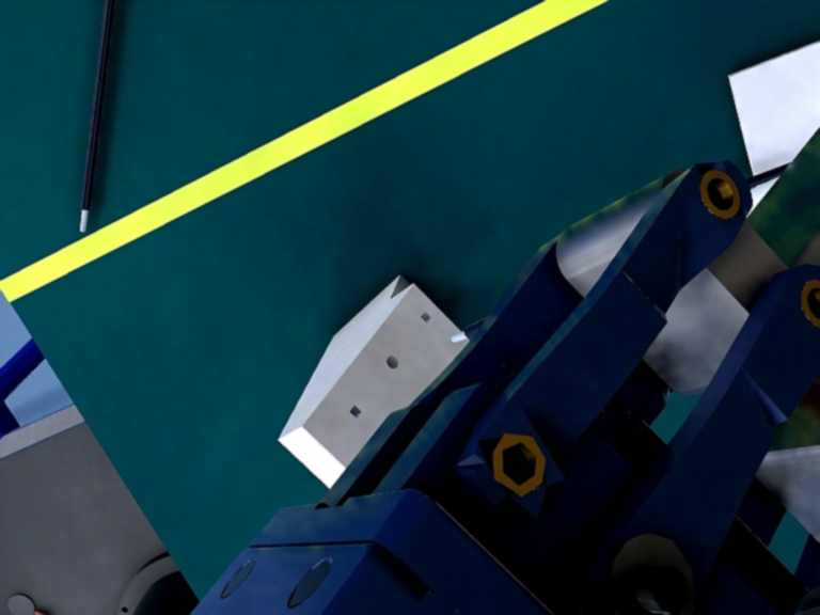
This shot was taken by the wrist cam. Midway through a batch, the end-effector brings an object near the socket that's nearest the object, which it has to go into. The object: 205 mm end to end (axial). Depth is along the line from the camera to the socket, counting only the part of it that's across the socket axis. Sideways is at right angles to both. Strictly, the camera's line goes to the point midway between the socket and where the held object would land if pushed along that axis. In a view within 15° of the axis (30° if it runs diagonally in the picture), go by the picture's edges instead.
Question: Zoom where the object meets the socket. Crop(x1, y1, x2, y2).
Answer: crop(340, 290, 490, 440)
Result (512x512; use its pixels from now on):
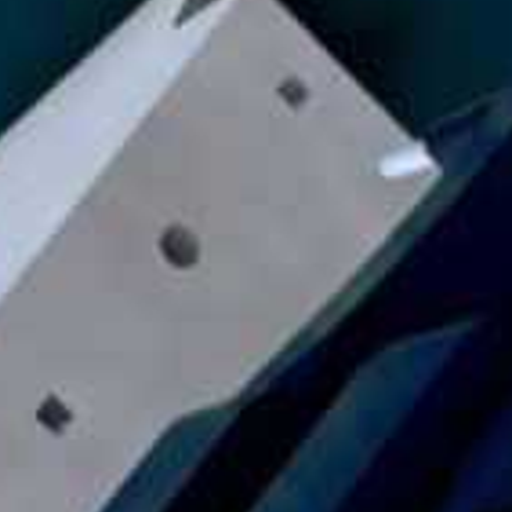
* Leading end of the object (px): [391, 166]
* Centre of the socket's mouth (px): [179, 246]
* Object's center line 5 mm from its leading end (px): [416, 155]
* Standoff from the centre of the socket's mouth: 42.0 mm
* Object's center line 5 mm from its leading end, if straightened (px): [422, 148]
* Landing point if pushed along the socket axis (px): [159, 301]
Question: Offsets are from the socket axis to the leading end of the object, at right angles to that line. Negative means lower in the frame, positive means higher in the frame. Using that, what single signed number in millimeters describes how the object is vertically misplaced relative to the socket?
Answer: -3.8 mm
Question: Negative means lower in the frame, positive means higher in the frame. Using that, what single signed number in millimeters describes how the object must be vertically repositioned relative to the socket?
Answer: +3.8 mm
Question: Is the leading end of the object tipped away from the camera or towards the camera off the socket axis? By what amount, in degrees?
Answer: Away, 10°
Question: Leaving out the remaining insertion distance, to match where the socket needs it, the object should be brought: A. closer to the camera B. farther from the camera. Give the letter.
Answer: B
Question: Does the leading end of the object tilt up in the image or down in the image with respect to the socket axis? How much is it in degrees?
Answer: Up, 3°
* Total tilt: 11°
